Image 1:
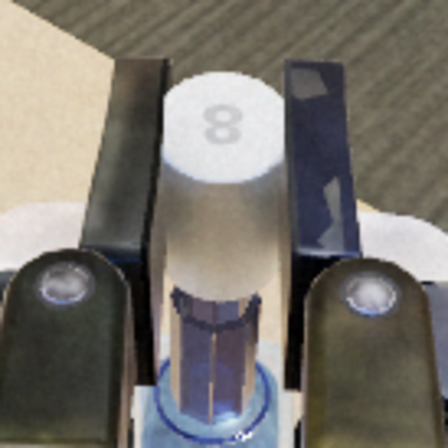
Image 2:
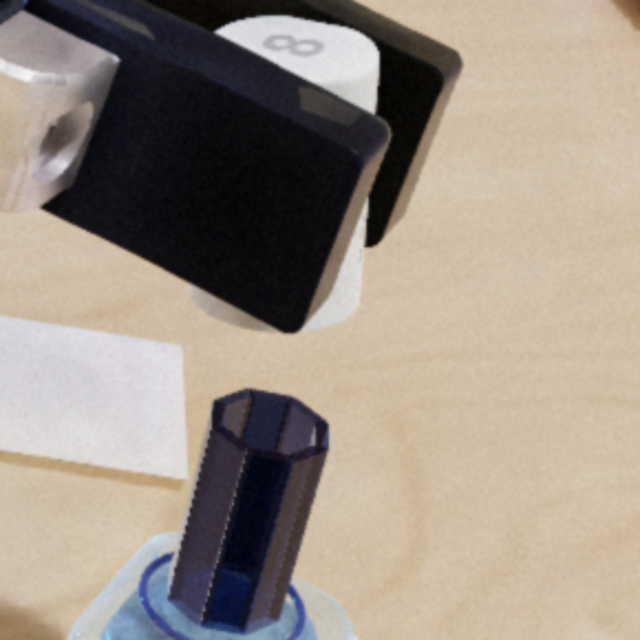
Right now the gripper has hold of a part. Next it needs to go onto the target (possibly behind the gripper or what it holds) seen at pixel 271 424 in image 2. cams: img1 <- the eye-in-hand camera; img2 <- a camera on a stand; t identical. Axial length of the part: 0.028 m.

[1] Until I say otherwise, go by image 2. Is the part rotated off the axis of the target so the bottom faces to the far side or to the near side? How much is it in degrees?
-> 3° to the near side

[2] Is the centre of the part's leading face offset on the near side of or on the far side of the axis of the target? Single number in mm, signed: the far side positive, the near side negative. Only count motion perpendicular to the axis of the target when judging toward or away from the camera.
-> 0

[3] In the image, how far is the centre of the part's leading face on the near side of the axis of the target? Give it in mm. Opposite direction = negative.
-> 0

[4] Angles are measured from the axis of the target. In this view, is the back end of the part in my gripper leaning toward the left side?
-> Yes
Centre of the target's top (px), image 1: (215, 295)
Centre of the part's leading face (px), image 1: (220, 244)
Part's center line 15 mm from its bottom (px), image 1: (222, 183)
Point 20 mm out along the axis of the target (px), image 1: (219, 204)
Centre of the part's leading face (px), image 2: (273, 294)
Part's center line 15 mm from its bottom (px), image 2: (284, 162)
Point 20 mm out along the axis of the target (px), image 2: (313, 266)
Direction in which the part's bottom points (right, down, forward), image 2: [-0.04, 0.85, 0.52]
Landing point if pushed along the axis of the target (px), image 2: (242, 414)
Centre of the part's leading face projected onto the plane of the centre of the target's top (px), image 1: (217, 313)

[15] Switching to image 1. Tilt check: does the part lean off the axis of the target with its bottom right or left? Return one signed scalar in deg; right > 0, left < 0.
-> 1
